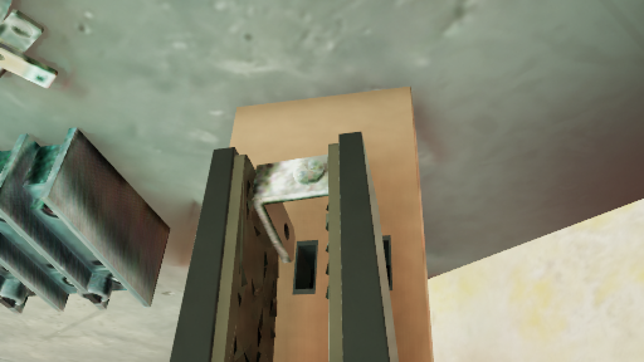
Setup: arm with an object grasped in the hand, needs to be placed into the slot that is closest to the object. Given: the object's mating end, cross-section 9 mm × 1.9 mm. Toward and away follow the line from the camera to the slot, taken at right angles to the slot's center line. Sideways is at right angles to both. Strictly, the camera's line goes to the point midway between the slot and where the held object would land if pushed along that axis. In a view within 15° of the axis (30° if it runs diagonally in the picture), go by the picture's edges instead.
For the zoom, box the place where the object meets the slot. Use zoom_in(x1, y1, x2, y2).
zoom_in(210, 130, 430, 350)
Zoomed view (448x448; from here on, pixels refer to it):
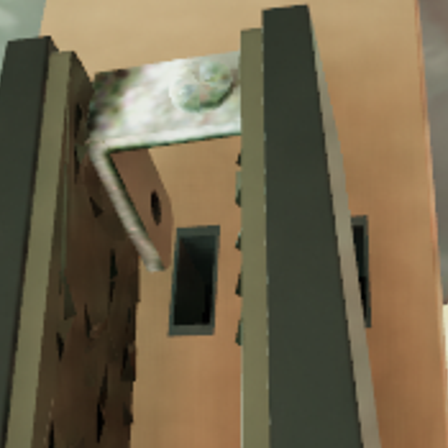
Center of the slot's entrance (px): (194, 279)
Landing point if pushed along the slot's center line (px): (196, 302)
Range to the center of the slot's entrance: 12.8 cm
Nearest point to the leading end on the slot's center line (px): (161, 218)
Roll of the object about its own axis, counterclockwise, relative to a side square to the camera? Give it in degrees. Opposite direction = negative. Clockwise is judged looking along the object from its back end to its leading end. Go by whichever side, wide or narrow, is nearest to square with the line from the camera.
-24
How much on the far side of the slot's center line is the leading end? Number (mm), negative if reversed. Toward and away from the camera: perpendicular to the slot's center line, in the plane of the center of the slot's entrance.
-2.9
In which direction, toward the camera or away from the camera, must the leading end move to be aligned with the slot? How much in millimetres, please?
Away, 2.9 mm
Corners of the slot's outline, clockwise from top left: (179, 237), (215, 234), (210, 324), (172, 325)
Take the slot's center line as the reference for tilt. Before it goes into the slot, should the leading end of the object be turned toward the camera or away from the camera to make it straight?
away
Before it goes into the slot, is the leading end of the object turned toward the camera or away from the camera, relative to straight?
toward
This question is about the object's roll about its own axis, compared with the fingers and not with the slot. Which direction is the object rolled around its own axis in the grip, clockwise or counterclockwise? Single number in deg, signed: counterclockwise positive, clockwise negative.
1
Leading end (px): (163, 243)
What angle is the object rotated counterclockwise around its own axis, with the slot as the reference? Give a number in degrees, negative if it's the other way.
3
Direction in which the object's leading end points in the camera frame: [0.23, 0.67, 0.71]
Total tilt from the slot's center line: 8°
